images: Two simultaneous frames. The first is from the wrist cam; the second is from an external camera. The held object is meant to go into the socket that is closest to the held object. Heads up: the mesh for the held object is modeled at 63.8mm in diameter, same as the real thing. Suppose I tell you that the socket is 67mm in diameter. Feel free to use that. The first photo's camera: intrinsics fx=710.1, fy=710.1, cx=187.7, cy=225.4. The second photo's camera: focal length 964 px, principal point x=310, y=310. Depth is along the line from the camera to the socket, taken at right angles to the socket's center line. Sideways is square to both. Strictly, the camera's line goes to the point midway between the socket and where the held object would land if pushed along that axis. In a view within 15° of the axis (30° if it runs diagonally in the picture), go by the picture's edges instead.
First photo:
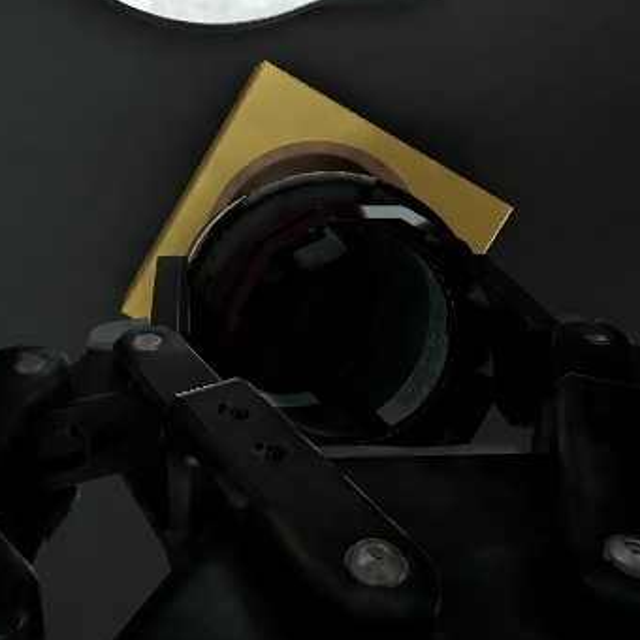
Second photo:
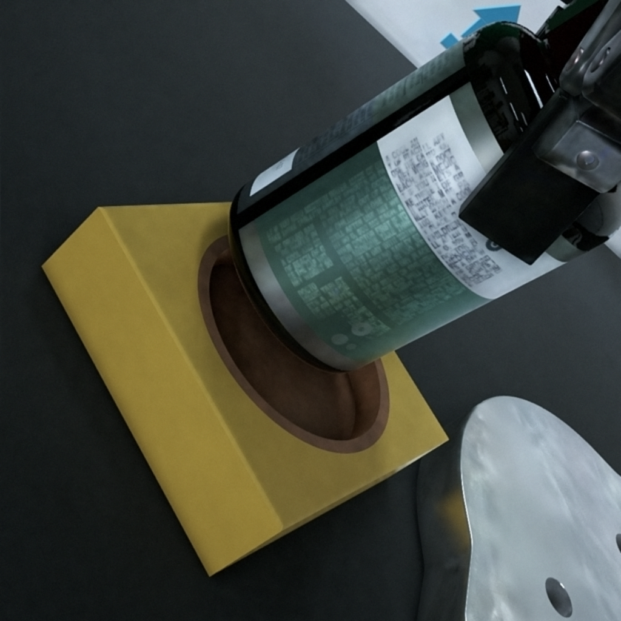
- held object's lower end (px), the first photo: x=276, y=289
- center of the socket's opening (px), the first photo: x=314, y=254
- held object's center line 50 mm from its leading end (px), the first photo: x=302, y=305
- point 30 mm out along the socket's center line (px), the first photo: x=333, y=272
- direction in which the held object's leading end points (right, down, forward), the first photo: [-0.01, 0.01, 1.00]
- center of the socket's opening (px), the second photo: x=299, y=338
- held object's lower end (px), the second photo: x=294, y=281
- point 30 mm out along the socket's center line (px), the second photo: x=372, y=281
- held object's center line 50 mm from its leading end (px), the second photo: x=433, y=199
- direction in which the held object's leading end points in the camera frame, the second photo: [-0.77, 0.43, 0.47]
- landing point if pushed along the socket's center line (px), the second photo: x=283, y=290
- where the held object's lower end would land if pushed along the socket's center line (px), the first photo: x=274, y=286
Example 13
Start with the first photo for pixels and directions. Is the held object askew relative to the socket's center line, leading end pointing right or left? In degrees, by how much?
0°
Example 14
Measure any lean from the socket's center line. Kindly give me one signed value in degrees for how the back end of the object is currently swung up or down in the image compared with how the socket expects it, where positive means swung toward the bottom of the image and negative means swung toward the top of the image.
-8°
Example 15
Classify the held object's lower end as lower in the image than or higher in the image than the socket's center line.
lower
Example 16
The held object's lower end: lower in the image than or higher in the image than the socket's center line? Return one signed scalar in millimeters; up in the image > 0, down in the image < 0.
-11.0
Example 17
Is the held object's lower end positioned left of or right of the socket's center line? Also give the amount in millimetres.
left, 13.2 mm
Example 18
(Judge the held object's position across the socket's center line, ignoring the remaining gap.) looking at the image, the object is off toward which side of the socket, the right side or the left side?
the left side
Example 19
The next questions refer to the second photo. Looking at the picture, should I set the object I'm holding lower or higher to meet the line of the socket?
lower
